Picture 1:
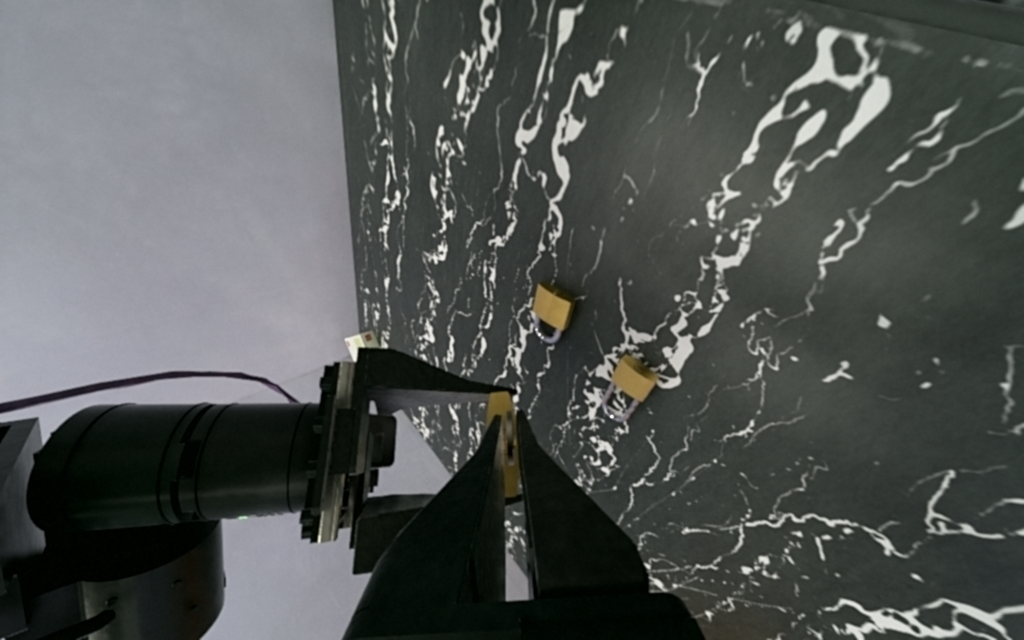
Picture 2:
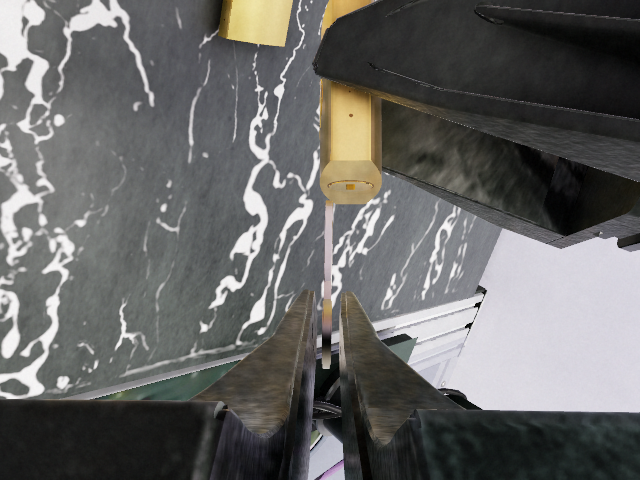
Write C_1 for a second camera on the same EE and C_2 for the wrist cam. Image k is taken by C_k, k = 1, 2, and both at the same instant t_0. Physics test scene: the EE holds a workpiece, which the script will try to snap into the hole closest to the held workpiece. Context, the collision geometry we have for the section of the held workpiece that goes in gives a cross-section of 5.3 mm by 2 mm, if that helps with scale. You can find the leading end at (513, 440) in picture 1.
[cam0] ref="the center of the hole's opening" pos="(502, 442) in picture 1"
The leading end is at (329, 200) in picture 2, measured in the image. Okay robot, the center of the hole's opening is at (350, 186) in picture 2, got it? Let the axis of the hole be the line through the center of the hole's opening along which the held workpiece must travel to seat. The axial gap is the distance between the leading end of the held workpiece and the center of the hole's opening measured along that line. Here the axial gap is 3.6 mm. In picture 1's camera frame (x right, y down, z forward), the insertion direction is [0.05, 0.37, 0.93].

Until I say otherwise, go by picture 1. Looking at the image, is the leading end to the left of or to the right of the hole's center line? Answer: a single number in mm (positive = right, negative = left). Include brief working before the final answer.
Leading end at (513, 440), hole at (502, 442)
Gap along the axis ≈ 3.6 mm
Pushed straight in, it lands at (514, 441)
Its miss has a component of 11.4 px right
Scale that way ≈ 2.11 px/mm
Offset = 11.4 / 2.11 = 5.4 mm
So: 5.4
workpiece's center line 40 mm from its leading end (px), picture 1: (509, 437)
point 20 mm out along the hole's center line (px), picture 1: (498, 439)
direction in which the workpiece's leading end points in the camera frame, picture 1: [0.04, 0.35, 0.94]
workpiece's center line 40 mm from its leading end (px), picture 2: (326, 361)
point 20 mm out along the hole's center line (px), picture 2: (350, 265)
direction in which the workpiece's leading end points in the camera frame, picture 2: [0.02, -0.99, 0.15]
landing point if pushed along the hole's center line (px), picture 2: (329, 186)
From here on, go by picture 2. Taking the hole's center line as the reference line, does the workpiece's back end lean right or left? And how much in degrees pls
left, 1°
